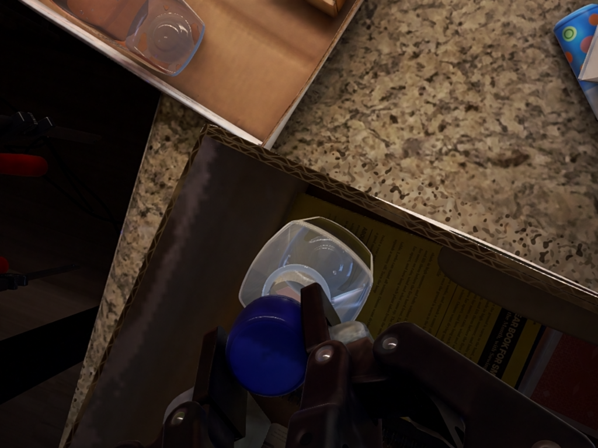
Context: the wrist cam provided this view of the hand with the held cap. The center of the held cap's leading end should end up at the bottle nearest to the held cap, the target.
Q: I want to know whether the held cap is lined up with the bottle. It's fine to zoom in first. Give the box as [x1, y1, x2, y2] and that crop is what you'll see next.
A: [200, 270, 360, 430]
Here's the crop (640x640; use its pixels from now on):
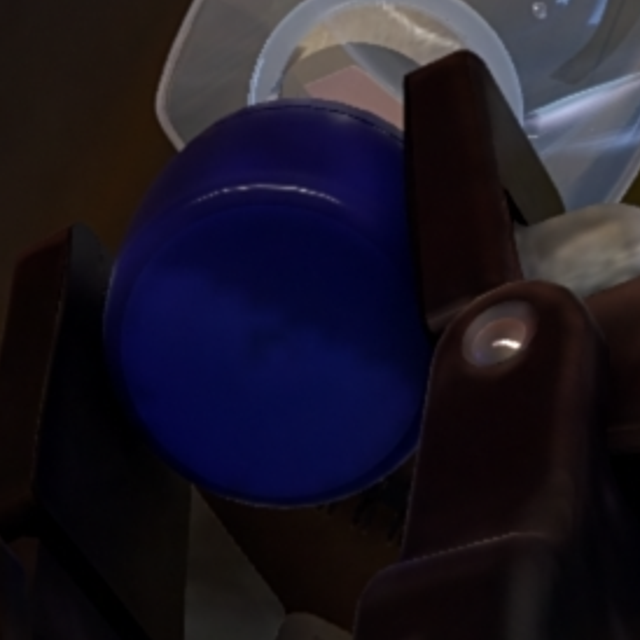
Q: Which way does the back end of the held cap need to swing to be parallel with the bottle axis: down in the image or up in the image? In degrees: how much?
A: Up, 7 degrees
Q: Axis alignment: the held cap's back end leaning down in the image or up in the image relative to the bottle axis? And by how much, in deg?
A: Down, 7 degrees
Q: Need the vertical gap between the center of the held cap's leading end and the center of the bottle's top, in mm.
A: 34 mm
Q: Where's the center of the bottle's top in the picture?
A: (358, 146)
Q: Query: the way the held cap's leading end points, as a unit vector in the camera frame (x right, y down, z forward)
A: [0.08, -0.16, 0.98]
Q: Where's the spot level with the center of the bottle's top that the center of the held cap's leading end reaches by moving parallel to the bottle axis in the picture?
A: (367, 172)
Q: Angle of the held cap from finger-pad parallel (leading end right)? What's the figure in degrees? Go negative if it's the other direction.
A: 0
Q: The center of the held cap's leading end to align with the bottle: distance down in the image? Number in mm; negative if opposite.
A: -3
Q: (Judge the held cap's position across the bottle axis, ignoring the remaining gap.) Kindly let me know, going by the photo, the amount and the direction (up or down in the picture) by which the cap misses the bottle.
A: Down, 3 mm
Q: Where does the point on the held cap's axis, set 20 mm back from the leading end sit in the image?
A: (277, 341)
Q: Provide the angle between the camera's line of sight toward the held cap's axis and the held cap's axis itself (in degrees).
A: 23 degrees
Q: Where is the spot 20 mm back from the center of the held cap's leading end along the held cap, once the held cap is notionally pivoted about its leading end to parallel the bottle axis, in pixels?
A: (261, 311)
